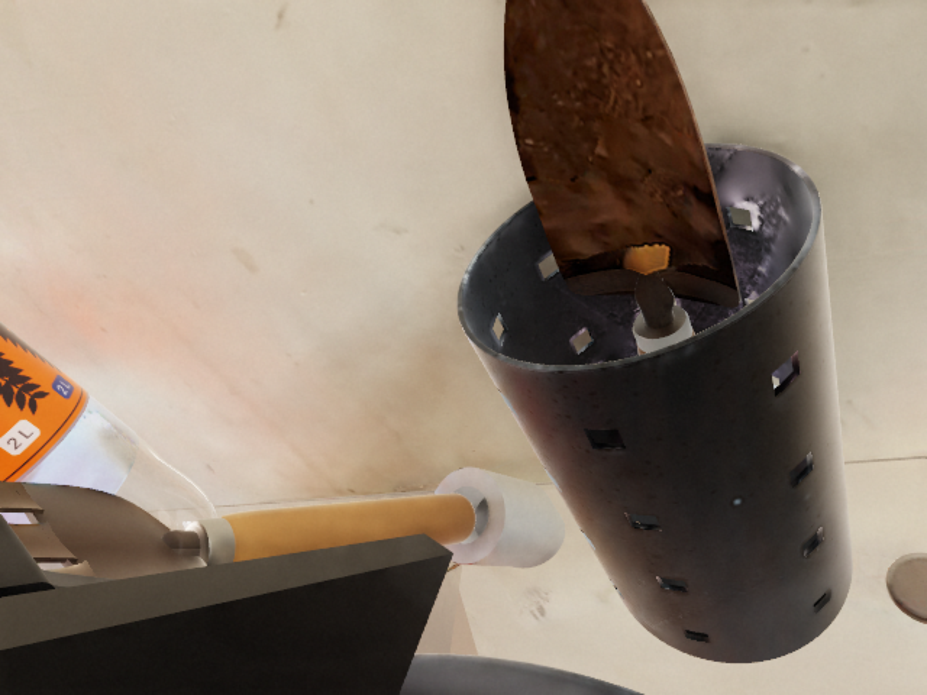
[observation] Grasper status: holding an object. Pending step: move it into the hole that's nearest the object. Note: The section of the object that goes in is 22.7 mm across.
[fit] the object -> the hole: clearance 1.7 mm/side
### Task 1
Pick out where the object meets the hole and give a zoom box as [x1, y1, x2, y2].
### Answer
[300, 380, 520, 600]
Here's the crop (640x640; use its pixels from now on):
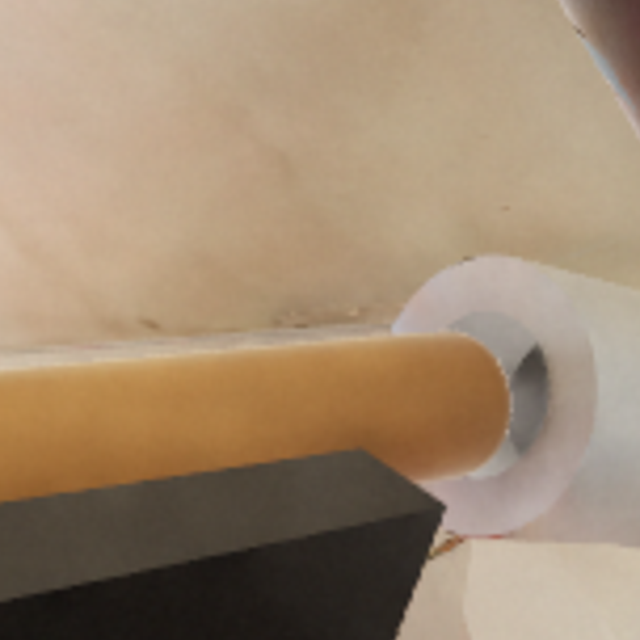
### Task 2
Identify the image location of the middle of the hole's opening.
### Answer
(481, 392)
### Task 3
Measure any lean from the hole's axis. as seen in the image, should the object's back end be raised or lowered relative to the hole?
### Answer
it should be raised.
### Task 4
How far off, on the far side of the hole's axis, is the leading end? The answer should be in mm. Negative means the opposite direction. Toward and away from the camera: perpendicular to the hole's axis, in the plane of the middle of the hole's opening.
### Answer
-0.5
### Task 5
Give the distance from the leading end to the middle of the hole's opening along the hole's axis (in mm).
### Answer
5.4
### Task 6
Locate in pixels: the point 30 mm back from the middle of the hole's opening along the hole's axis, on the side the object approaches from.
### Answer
(366, 375)
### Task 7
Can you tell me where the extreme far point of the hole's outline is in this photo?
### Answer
(417, 383)
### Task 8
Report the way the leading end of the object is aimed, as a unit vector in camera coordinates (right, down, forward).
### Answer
[0.57, 0.18, 0.80]
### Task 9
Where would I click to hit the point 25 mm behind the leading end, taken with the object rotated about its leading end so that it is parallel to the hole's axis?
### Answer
(364, 388)
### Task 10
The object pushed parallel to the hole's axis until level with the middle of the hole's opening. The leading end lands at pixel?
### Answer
(481, 405)
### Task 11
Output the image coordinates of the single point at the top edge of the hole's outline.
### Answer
(492, 310)
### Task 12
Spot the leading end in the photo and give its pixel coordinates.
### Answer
(462, 402)
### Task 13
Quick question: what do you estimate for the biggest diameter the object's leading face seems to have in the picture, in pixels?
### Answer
136
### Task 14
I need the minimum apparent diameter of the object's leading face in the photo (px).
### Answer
106
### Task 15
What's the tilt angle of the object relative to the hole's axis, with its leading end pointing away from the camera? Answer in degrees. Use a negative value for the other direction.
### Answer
0.8
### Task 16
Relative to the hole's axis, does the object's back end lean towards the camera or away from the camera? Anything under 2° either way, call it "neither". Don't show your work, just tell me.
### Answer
neither
